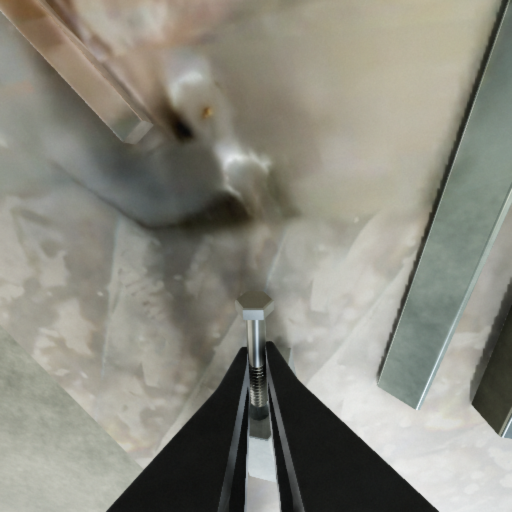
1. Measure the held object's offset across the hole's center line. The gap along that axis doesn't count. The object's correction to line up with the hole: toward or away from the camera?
Toward

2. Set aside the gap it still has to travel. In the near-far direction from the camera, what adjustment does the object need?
Move it nearer the camera.

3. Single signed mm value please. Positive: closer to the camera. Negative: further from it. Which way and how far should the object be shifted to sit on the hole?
1.9

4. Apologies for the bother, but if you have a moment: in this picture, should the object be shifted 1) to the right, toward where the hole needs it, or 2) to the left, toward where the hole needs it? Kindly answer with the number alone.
2

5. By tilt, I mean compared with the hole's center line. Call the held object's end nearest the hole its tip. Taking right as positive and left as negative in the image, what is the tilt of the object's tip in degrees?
-9°

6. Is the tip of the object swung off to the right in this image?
No.

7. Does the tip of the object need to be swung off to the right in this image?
Yes.

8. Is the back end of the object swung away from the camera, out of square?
No
